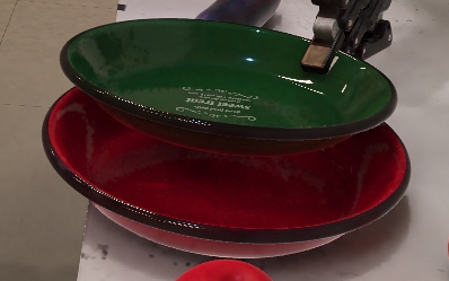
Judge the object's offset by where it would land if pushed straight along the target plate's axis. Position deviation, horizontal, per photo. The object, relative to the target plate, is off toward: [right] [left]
Left
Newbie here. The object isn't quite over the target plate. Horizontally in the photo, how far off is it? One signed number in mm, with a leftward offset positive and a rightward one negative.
+4.8 mm
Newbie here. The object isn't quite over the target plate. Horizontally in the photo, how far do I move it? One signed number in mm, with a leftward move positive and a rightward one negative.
-4.8 mm
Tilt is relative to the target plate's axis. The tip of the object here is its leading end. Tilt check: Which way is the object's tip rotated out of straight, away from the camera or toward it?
The tip is rotated 4.8° toward the camera.
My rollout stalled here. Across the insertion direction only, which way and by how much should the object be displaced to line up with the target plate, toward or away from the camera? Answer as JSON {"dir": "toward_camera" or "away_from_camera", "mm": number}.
{"dir": "toward_camera", "mm": 15.4}
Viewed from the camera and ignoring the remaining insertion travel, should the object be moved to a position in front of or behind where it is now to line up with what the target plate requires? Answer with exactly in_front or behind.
in_front
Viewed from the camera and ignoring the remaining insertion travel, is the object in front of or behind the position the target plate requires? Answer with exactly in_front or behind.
behind
